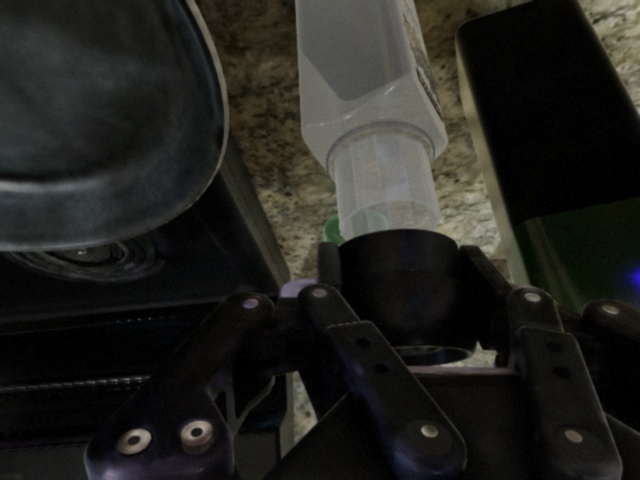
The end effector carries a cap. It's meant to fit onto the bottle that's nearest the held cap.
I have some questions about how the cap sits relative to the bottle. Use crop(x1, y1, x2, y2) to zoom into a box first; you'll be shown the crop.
crop(180, 80, 490, 390)
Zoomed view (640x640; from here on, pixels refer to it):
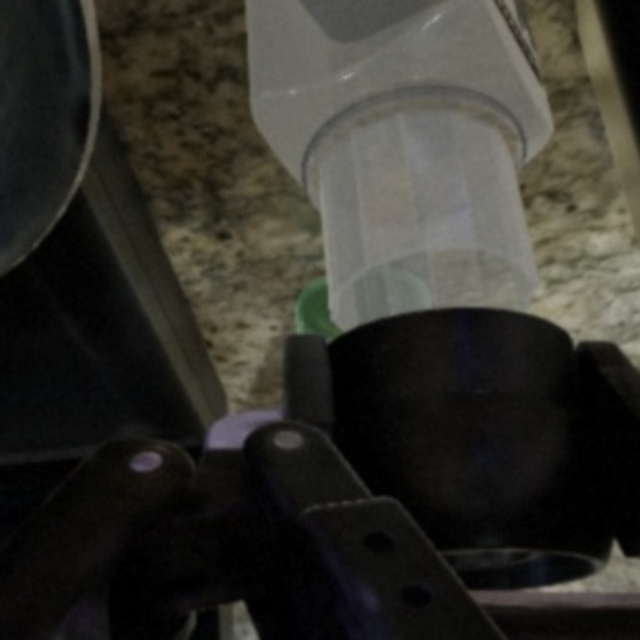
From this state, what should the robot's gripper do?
Tilt the cap's back end 3 degrees right and 4 degrees to the near side, pivoting on its leading end. Move the cap 5 mm to the far side. Then guide it straight on.
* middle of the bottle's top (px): (432, 302)
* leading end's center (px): (442, 360)
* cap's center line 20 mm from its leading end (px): (451, 465)
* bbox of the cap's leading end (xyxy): [316, 306, 573, 402]
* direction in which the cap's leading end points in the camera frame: [-0.01, -0.91, 0.40]
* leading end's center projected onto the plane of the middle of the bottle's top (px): (432, 289)
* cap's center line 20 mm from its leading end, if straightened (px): (458, 461)
